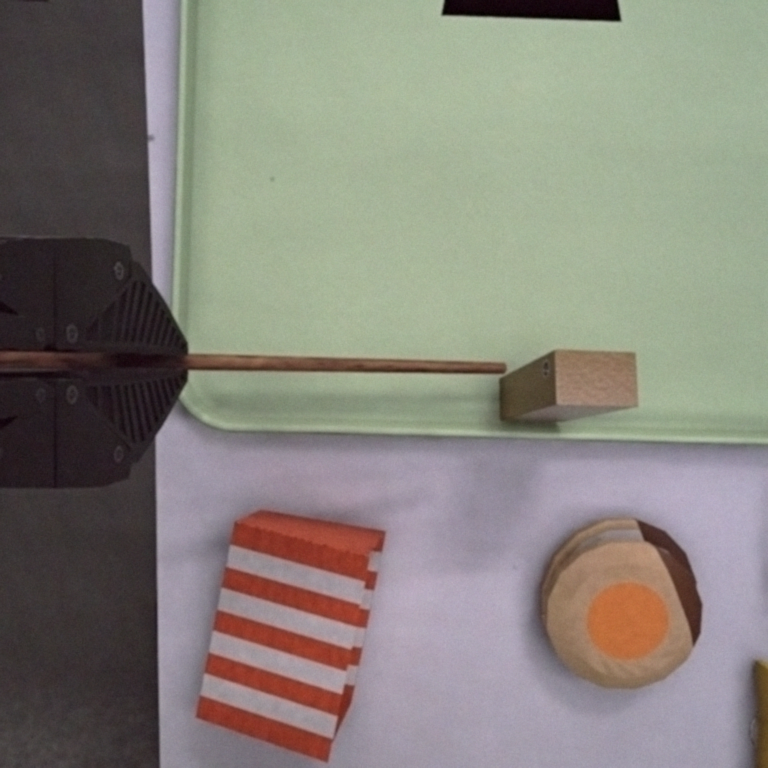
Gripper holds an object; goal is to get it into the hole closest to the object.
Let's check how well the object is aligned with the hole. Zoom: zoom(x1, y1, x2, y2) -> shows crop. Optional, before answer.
zoom(430, 340, 570, 480)
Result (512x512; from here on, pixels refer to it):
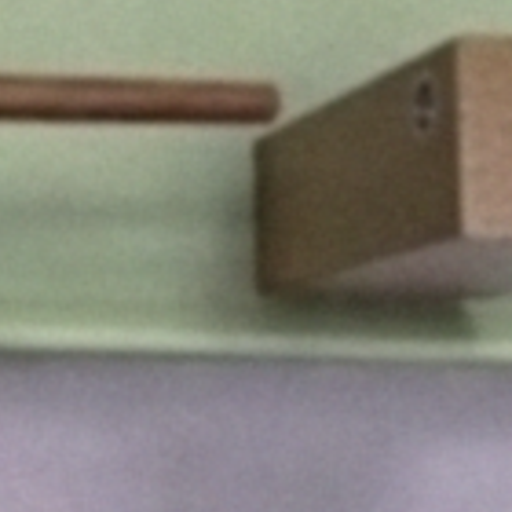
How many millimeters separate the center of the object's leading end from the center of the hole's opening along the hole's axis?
15 mm
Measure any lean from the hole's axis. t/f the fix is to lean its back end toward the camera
false
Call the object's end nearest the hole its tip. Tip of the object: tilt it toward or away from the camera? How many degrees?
Toward, 11°
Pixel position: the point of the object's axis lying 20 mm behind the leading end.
(115, 100)
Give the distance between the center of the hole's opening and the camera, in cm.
24.8 cm
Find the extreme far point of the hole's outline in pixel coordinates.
(413, 105)
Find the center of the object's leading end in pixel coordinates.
(273, 103)
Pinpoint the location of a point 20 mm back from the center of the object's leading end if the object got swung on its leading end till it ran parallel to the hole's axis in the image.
(103, 97)
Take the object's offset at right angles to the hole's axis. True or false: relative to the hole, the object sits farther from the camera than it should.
True
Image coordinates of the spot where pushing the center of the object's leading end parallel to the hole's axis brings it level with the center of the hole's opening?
(396, 107)
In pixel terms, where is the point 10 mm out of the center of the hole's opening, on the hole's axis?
(337, 102)
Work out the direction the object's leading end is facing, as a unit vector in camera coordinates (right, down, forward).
[0.95, 0.01, 0.30]
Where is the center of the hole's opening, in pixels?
(423, 105)
